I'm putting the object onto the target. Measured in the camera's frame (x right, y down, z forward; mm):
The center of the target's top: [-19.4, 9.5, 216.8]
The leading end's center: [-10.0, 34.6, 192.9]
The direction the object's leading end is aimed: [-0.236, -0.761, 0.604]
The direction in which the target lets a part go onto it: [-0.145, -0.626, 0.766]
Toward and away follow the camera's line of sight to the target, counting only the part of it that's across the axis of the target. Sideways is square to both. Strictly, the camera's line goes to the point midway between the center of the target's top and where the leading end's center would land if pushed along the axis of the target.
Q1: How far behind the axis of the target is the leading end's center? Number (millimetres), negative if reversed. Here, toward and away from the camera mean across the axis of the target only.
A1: 4.5
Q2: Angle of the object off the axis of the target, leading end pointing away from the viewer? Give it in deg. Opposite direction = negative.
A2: -12
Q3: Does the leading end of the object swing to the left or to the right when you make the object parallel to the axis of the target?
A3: right
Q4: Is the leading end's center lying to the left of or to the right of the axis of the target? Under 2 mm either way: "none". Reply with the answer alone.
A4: right
